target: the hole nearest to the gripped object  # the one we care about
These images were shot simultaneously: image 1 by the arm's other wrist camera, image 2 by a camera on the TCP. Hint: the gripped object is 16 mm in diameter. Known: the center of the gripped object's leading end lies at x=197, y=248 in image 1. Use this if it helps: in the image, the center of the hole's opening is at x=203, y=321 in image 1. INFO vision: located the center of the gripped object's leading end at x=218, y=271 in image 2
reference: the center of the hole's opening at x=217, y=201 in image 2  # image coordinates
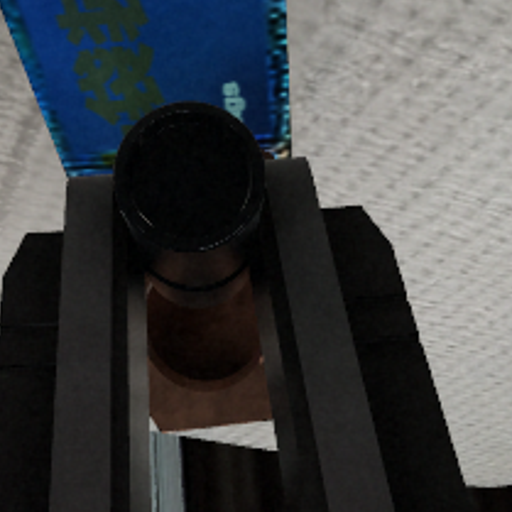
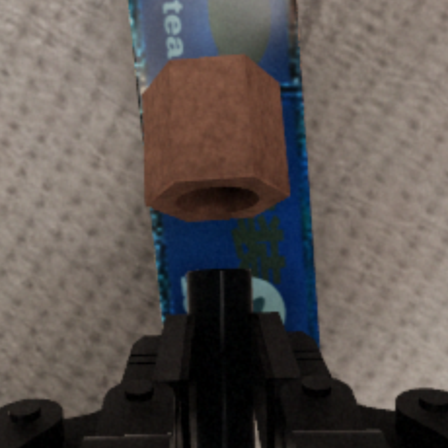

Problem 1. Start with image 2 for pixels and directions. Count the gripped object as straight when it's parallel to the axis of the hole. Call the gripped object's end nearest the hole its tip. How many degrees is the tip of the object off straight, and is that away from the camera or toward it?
9°, toward the camera
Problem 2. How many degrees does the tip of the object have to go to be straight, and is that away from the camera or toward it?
9°, away from the camera
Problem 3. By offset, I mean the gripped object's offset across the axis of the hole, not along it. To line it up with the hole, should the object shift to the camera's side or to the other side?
the camera's side
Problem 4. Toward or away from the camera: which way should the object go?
Toward the camera
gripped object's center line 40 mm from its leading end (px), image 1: x=190, y=182
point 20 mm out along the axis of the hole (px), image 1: x=201, y=336
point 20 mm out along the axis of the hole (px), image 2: x=222, y=285
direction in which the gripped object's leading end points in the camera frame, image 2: [-0.03, -0.98, 0.18]
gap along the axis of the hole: 14.2 mm
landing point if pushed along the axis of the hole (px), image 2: x=215, y=215
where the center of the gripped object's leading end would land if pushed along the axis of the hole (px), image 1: x=199, y=247
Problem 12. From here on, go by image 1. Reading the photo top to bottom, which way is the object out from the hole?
Toward the top
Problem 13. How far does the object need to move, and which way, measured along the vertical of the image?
10.9 mm toward the bottom
